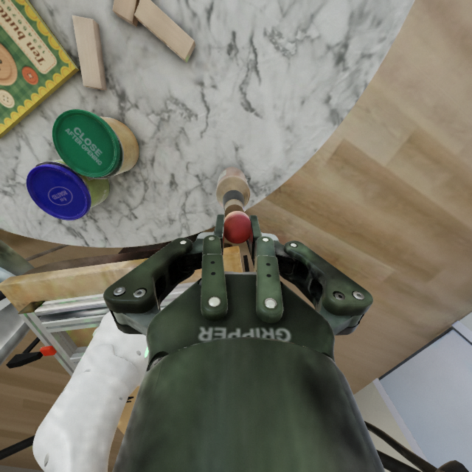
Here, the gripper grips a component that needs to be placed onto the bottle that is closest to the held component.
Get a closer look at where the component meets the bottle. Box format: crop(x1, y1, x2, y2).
crop(180, 170, 280, 270)
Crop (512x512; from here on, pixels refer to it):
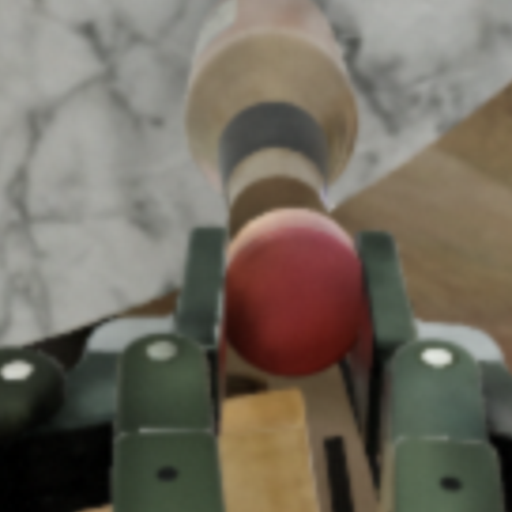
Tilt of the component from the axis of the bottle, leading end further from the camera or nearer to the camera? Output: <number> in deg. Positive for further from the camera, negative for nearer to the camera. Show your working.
If it were straight, the component would be seen about 23° from end-on
It's seen about 14° from end-on
Its back end leans 23 - 14 = 9° nearer to the camera, so its leading end points further from the camera
Final answer: 9
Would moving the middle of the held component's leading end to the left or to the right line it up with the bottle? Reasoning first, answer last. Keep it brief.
Leading end at (291, 278), bottle at (278, 224)
Gap along the axis ≈ 34.4 mm
Pushed straight on, it lands at (285, 212)
Its miss has a component of 8.0 px to the right
Scale that way ≈ 4.79 px/mm
Offset = 8.0 / 4.79 = 1.7 mm
Final answer: Left
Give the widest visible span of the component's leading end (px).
140 px
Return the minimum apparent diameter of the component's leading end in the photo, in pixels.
136 px
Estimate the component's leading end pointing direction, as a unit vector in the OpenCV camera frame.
[-0.04, -0.30, 0.95]
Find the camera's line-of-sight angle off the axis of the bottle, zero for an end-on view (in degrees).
20°
